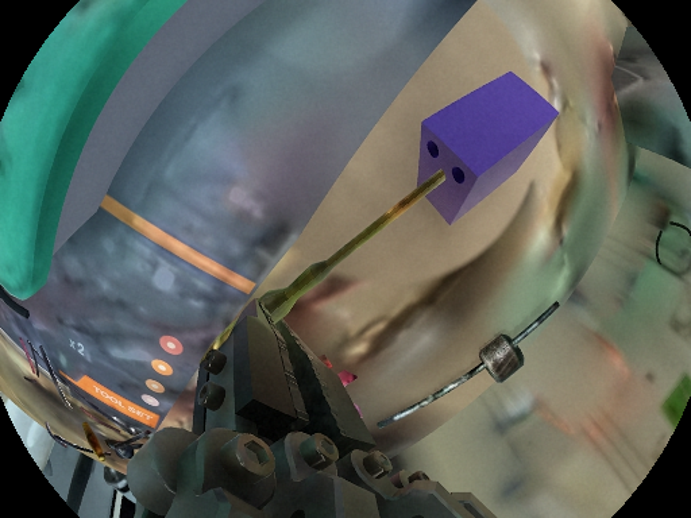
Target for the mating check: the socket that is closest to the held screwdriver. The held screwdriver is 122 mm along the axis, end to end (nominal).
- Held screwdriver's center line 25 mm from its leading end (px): (381, 222)
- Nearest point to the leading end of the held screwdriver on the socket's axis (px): (450, 180)
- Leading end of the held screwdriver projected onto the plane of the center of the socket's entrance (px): (450, 168)
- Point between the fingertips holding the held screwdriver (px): (262, 309)
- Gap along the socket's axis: 3.3 mm
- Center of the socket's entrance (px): (458, 175)
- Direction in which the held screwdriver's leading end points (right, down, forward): [0.77, -0.60, -0.20]
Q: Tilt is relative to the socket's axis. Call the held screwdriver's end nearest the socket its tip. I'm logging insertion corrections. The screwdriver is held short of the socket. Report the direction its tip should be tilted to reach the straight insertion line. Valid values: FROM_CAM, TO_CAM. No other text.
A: FROM_CAM
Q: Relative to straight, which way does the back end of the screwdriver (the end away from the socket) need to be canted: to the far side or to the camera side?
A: Camera side
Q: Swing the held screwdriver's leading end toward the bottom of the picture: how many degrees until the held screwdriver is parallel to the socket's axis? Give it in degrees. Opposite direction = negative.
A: 1
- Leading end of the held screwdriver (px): (443, 174)
